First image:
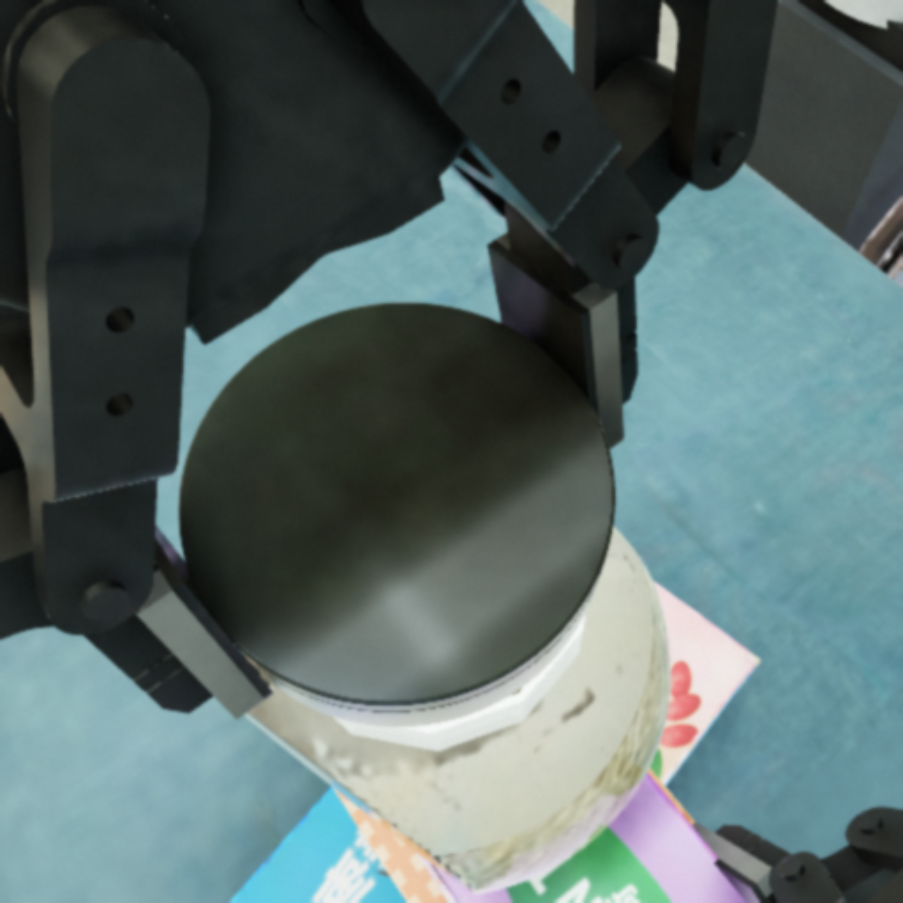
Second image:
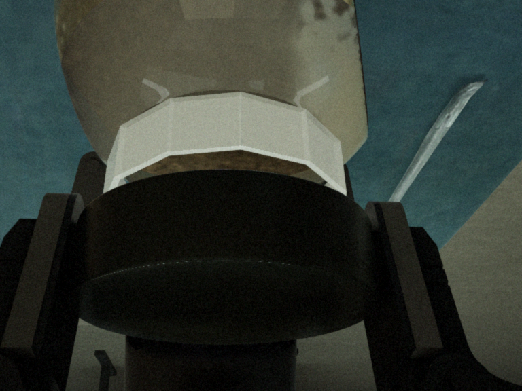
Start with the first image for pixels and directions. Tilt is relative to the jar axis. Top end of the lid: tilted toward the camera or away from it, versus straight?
Toward
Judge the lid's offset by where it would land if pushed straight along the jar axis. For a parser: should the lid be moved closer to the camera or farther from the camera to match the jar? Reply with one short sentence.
It should be moved closer to the camera.
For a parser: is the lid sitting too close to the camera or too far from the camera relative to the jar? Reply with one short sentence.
It is too far from the camera.
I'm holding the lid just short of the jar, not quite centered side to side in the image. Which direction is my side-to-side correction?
Rightward.
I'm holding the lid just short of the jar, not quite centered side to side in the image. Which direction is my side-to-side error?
Leftward.
